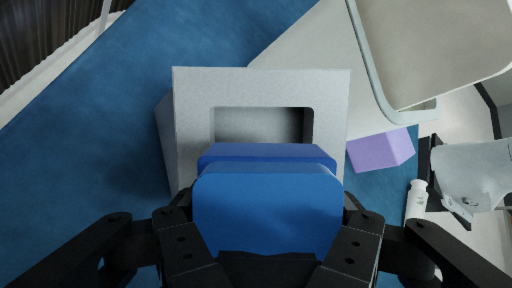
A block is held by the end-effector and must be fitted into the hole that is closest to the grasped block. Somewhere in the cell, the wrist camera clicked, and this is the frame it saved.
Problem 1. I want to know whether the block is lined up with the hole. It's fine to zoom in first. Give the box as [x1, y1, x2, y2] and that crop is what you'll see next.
[130, 8, 410, 288]
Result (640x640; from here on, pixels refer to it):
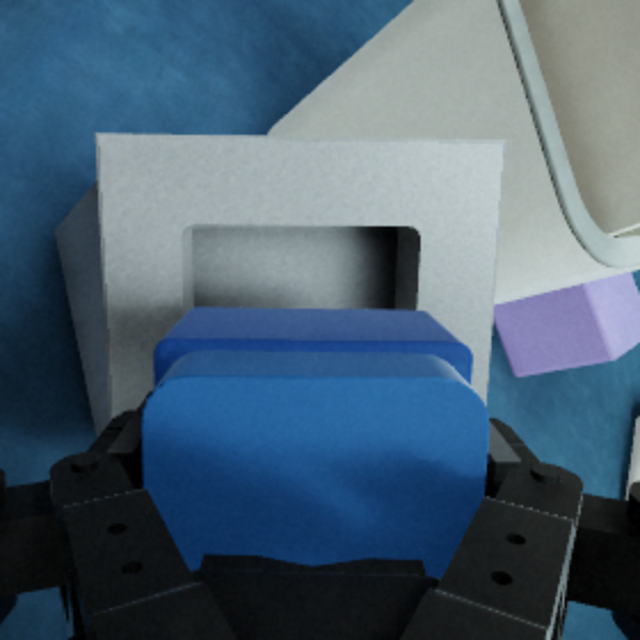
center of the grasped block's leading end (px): [307, 426]
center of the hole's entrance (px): [300, 342]
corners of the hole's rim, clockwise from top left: [181, 224], [421, 226], [409, 449], [186, 451]
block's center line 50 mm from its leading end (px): [312, 525]
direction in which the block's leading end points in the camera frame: [0.01, -0.19, 0.98]
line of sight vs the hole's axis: 15.1°
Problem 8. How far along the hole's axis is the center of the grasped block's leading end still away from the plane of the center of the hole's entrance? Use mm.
Hard to tell from this far: about 11 to 29 mm. A closer look would help.
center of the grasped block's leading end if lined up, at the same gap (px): [305, 359]
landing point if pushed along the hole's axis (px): [302, 403]
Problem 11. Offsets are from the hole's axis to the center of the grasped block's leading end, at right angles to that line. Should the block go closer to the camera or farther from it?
Closer
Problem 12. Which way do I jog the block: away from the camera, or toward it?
toward
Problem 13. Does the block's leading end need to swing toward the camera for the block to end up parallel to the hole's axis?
yes
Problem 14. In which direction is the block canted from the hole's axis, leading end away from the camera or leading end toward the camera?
away
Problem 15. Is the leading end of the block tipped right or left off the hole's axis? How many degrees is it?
right, 3.3°
